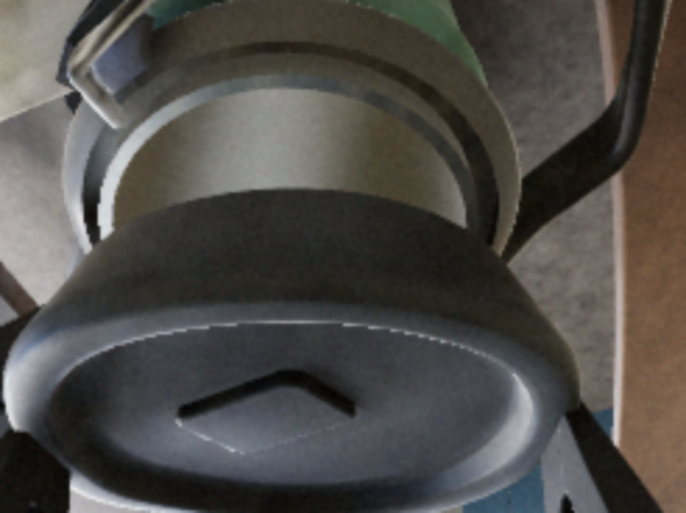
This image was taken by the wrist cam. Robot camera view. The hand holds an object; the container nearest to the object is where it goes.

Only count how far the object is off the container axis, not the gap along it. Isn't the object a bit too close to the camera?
No
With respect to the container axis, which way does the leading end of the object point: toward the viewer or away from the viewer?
toward
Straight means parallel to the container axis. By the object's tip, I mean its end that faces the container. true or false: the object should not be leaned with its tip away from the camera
false
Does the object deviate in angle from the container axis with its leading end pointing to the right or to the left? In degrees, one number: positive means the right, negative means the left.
-1
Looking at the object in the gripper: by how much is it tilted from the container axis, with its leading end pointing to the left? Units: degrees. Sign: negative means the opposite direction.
+1
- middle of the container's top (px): (288, 244)
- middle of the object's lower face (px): (283, 342)
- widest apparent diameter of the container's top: 380 px
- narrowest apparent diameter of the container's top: 284 px
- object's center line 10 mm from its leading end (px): (282, 397)
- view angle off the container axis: 43°
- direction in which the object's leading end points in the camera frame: [0.01, -0.82, 0.57]
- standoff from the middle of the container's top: 19.6 mm
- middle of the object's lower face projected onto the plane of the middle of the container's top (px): (287, 259)
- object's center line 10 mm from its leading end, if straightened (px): (281, 392)
